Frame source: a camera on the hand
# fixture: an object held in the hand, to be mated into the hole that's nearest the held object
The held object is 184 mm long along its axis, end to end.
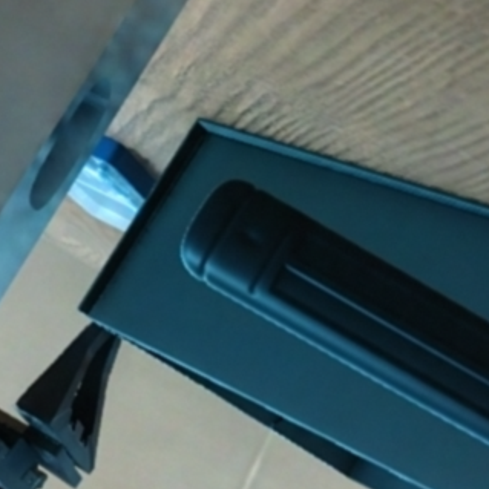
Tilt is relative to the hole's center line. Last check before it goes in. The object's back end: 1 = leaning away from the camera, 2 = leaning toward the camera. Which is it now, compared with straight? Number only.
2
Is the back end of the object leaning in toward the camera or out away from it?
toward
